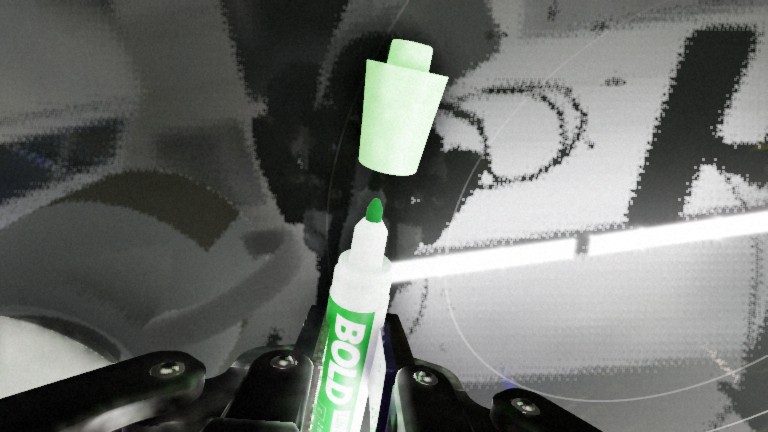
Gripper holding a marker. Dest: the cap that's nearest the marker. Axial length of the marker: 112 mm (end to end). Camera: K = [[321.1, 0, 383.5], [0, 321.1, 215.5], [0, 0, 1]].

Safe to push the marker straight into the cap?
Not yet. Swing the marker's tail end 4° to the far side, pivoting on its leading end. Then push it straight in.

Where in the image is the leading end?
(377, 198)

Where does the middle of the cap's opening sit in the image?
(387, 164)

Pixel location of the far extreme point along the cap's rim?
(388, 157)

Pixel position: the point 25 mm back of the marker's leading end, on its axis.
(362, 278)

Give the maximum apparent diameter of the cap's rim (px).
53

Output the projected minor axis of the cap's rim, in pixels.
15

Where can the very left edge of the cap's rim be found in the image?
(361, 159)

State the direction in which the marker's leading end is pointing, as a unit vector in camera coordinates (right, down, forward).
[0.18, -0.91, -0.36]

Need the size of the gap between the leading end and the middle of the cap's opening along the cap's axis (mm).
9.1

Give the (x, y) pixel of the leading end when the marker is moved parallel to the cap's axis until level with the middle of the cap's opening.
(383, 166)
